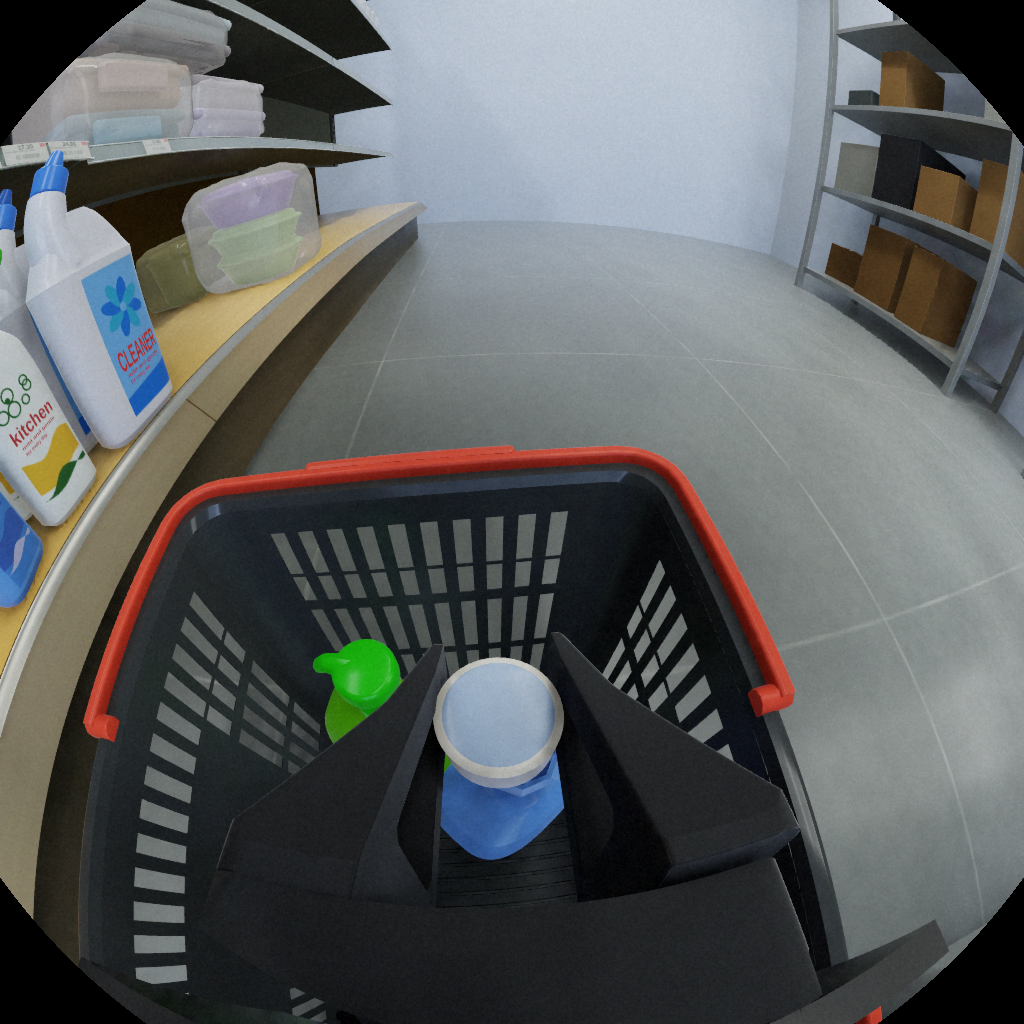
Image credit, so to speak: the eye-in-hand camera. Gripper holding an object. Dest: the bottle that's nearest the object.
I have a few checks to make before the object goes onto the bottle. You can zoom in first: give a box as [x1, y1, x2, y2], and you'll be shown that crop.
[340, 680, 570, 910]
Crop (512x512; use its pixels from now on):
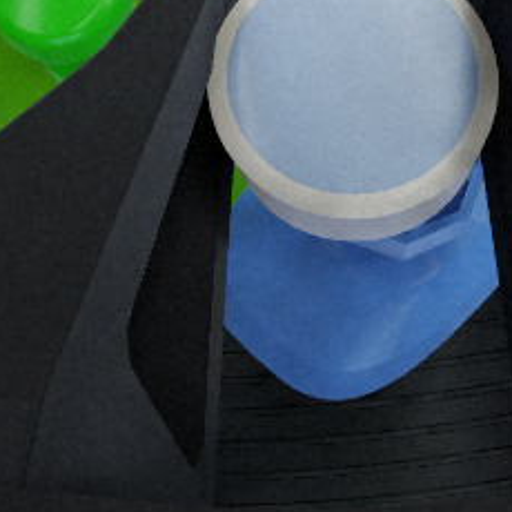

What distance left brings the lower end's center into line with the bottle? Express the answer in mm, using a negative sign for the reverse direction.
-6

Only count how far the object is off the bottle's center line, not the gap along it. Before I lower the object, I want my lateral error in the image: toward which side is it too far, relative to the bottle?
The left.

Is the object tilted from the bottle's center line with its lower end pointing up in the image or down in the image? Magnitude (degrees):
Up, 1.6 degrees
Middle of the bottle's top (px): (403, 161)
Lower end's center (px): (355, 124)
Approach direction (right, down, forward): [-0.01, 0.71, 0.70]
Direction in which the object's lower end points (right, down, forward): [-0.01, 0.69, 0.72]
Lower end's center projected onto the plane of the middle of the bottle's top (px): (357, 162)
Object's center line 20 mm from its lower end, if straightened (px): (351, 72)
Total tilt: 1.7 degrees
